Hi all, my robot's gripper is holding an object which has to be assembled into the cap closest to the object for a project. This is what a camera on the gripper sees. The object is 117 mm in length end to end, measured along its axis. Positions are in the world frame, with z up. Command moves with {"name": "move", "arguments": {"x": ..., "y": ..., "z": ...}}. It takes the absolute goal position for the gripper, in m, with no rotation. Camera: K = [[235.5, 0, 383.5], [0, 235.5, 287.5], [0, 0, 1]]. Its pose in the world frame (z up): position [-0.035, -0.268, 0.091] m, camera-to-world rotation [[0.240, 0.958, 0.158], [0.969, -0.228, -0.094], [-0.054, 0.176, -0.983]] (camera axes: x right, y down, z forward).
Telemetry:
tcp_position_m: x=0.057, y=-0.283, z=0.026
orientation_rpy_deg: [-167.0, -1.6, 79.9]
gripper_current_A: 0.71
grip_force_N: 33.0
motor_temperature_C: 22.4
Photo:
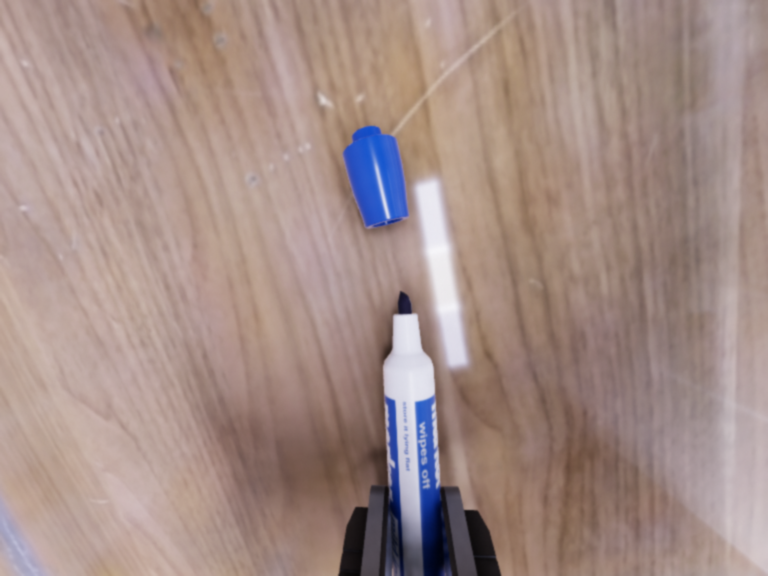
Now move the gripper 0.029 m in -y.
{"name": "move", "arguments": {"x": 0.057, "y": -0.312, "z": 0.026}}

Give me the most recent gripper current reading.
0.71 A
